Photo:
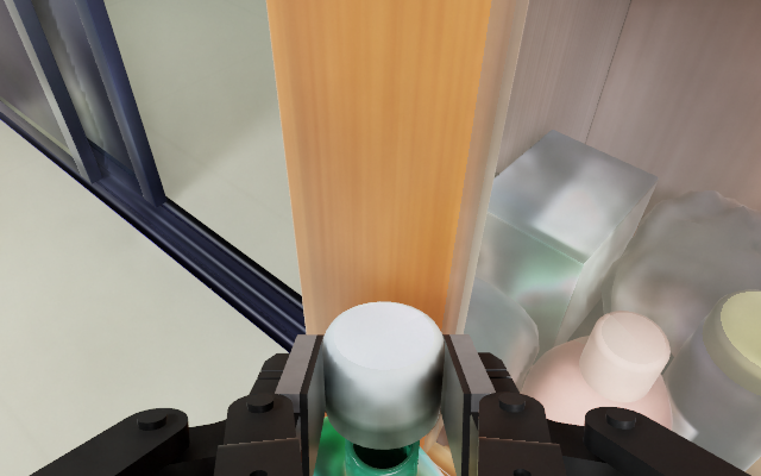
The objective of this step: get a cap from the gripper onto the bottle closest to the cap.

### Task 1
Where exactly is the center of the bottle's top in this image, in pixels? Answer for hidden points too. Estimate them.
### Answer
(382, 438)
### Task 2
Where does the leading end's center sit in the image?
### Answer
(382, 402)
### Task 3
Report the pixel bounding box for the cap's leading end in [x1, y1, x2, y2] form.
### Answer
[325, 362, 439, 449]
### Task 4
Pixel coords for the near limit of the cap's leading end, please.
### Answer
(380, 449)
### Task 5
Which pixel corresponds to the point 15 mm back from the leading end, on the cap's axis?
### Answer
(383, 360)
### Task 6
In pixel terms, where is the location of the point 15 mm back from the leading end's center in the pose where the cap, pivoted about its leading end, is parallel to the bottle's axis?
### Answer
(384, 372)
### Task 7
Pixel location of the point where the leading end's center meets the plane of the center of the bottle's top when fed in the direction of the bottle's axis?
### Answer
(381, 438)
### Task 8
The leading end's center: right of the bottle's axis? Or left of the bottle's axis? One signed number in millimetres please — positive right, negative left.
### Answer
-0.3
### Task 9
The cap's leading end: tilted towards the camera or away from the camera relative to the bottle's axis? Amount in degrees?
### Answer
14° towards
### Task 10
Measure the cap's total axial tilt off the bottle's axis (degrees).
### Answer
14
